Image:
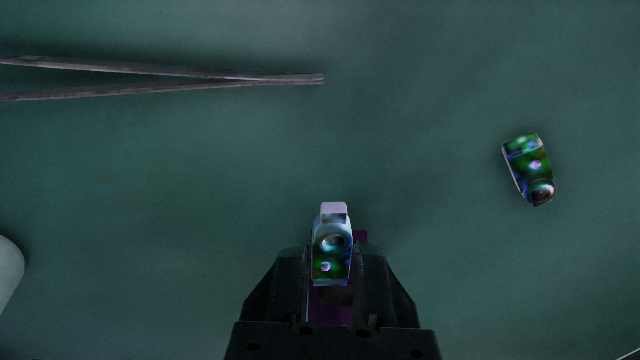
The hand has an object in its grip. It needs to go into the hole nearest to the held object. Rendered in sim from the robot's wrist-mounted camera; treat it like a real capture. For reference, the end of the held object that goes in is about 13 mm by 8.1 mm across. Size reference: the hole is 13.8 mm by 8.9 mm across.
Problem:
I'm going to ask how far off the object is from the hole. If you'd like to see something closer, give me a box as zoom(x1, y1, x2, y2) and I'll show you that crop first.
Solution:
zoom(260, 180, 430, 350)
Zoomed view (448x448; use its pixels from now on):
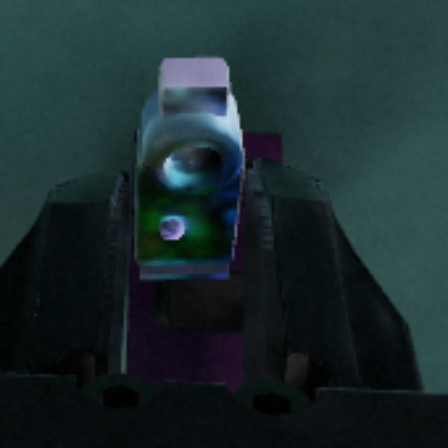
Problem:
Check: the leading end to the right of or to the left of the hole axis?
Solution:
Left
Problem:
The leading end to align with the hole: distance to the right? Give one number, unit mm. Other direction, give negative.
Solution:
4.6
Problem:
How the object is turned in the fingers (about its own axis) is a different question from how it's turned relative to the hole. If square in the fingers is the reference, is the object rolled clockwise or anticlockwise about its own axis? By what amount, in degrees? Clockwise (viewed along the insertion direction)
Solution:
5° anticlockwise
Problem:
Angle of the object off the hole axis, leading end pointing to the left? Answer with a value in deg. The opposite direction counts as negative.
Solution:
1
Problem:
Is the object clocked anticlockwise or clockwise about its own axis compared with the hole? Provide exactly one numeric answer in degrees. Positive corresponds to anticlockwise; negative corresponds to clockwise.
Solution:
3
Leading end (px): (182, 255)
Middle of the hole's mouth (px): (214, 300)
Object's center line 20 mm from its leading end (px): (190, 153)
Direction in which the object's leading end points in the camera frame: [-0.04, 0.76, 0.65]
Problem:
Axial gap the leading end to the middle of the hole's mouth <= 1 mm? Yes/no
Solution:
No
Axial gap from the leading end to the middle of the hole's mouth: 9.5 mm
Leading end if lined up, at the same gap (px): (217, 256)
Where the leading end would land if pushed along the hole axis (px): (180, 299)
